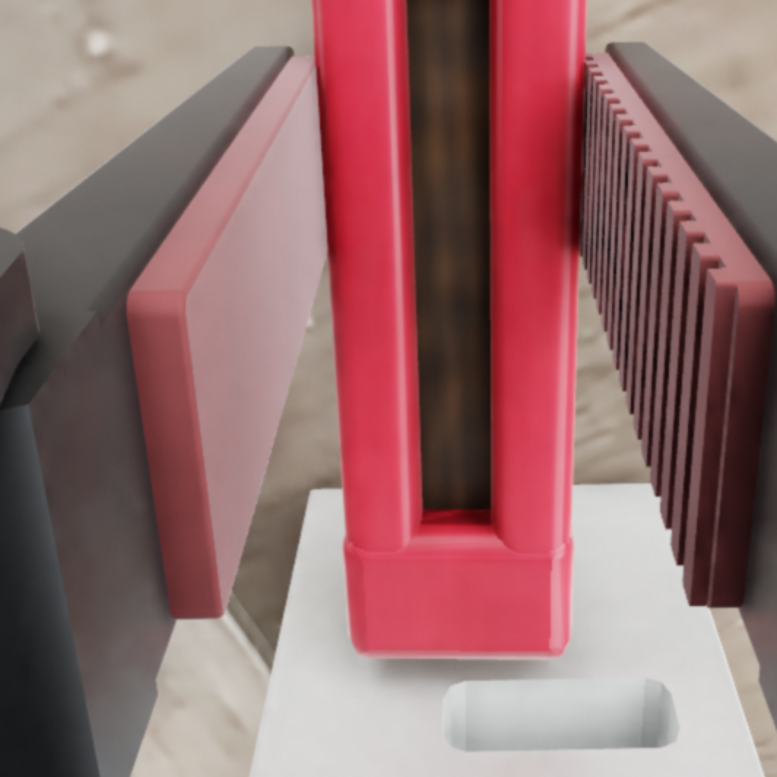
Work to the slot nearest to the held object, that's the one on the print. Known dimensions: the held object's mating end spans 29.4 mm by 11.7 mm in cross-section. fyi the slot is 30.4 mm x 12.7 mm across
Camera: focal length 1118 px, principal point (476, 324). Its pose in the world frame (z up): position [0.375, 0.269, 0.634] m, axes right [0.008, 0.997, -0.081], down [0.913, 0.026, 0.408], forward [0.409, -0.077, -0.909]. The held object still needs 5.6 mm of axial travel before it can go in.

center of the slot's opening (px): (559, 713)
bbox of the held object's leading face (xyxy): [350, 614, 568, 666]
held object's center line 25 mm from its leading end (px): (457, 479)
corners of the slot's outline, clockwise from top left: (443, 681), (667, 676), (684, 747), (442, 752)
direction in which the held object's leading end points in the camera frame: [0.01, 0.92, 0.39]
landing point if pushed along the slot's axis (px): (461, 672)
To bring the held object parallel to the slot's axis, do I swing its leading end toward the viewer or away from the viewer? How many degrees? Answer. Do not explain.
1 degree away
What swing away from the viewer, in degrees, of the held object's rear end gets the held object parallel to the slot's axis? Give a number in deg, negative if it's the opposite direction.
-1
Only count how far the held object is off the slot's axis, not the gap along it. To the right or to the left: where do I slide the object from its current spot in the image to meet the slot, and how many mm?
To the right, 13 mm
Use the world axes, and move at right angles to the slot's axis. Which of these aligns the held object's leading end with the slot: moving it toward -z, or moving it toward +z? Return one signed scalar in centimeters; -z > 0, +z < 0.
-0.7
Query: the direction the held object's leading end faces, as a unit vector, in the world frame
[1.00, 0.00, 0.02]
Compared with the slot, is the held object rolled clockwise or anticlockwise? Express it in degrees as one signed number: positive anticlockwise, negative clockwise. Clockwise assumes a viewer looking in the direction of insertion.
-2
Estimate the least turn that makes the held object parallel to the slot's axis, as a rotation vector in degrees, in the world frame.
[0, 1, 0]
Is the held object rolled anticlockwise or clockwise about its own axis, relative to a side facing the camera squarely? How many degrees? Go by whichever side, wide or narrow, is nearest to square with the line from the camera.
3 degrees clockwise
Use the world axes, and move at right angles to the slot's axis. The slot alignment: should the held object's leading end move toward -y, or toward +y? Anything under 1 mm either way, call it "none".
+y
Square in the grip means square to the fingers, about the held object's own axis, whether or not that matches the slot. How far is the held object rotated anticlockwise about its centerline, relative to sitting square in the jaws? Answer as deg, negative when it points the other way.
-3
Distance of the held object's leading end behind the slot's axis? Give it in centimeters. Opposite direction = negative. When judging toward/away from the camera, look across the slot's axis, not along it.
0.7
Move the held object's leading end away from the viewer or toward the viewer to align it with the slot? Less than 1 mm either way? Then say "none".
toward
